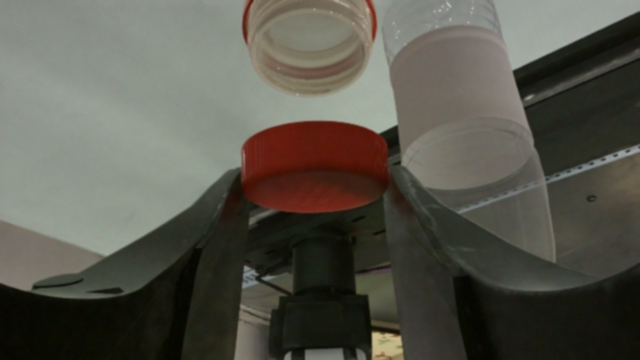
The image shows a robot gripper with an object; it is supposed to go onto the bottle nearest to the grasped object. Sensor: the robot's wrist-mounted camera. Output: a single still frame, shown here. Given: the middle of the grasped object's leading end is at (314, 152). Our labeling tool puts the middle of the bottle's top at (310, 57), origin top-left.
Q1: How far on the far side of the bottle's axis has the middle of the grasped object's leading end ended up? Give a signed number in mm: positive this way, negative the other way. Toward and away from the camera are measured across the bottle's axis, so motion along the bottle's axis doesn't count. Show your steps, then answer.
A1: Leading end at (314, 152), bottle at (310, 57)
Gap along the axis ≈ 26.4 mm
Pushed straight on, it lands at (312, 82)
Its miss has a component of 24.7 px away from the camera
Scale that way ≈ 2.45 px/mm
Offset = 24.7 / 2.45 = 10.1 mm
So: 10.1
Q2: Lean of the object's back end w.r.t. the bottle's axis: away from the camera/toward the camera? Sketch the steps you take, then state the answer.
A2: If it were straight, the object would be seen about 54° from end-on
It's seen about 67° from end-on
Its back end leans 67 - 54 = 13° away from the camera, so its leading end points toward the camera
So: away
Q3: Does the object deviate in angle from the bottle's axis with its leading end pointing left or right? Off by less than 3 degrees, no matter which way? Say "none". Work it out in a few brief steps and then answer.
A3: Leading end at (314, 152)
10 mm back along its center line: (315, 186)
If it were straight, that would be at (314, 183)
The difference has a component of 0.5 px right
At about 3.74 px/mm, that's 0.5 / 3.74 = 0.1 mm
Its back end leans asin(0.1 / 10) = 1° that way, so its leading end points left
So: none
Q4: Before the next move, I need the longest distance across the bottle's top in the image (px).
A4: 119 px
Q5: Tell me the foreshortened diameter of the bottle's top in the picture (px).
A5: 89 px
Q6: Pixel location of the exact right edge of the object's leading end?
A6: (386, 150)
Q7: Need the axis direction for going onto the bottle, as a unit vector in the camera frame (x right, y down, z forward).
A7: [-0.02, -0.84, 0.55]
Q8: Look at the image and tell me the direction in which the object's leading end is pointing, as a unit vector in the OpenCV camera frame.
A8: [-0.03, -0.94, 0.34]
